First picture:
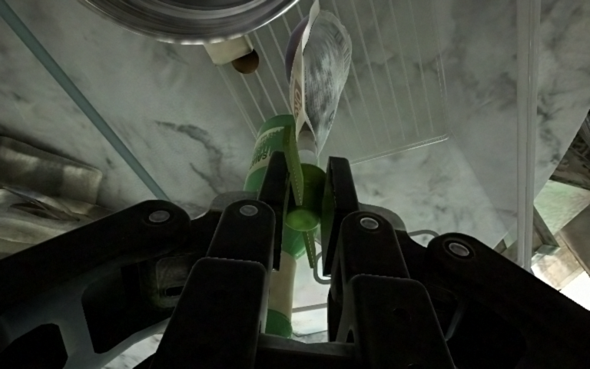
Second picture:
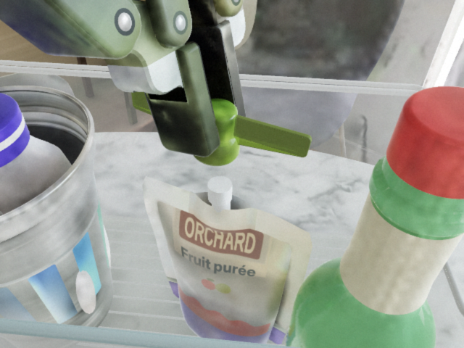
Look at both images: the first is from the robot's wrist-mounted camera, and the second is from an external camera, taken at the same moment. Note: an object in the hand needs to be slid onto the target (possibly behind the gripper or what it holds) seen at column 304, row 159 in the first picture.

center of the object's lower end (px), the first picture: (304, 177)
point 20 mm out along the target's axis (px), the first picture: (302, 191)
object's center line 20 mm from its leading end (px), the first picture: (301, 219)
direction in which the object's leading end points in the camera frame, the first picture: [0.07, -0.71, 0.70]
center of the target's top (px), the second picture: (219, 184)
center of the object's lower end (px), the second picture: (214, 153)
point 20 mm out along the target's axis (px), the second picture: (219, 144)
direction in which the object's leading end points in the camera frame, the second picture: [-0.09, 0.70, 0.71]
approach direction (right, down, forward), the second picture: [-0.02, 0.74, 0.67]
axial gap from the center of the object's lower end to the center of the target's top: 14.6 mm
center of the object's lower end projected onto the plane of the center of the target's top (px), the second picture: (215, 181)
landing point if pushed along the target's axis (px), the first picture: (305, 154)
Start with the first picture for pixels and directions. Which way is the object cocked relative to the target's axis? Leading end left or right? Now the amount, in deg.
right, 1°
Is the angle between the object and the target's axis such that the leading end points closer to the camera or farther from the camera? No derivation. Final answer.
closer
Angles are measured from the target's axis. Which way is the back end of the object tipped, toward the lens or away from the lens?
Away from the lens
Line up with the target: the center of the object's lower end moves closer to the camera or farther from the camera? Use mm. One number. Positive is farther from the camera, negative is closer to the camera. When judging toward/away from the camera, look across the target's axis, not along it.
2.5
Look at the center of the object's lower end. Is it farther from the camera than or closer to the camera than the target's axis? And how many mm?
closer, 2.5 mm
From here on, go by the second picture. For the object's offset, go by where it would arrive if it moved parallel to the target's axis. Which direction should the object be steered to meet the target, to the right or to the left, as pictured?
It should be steered to the right.
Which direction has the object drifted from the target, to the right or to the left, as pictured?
It has drifted to the left.
